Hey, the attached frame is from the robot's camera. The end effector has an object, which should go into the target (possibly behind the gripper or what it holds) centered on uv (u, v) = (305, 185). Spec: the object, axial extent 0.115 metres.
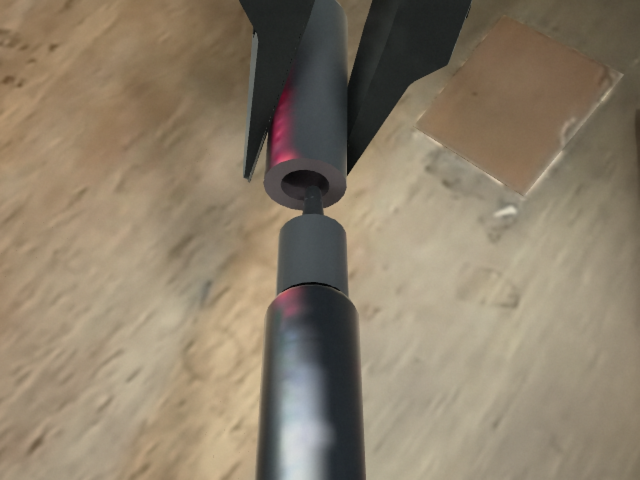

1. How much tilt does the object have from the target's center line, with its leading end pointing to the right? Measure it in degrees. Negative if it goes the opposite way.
-1.2
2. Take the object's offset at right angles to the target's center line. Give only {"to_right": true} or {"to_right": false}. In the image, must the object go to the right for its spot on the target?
{"to_right": false}
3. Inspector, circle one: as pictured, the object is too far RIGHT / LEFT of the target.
Right
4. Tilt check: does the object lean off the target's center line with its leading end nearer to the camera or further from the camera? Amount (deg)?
9.9° further
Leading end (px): [313, 190]
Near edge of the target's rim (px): [305, 169]
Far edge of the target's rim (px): [304, 200]
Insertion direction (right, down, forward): [0.03, -0.82, 0.57]
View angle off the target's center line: 51.0°
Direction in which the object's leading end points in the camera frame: [0.00, -0.71, 0.70]
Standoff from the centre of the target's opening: 1.3 mm
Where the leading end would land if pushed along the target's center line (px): [313, 185]
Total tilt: 10.0°
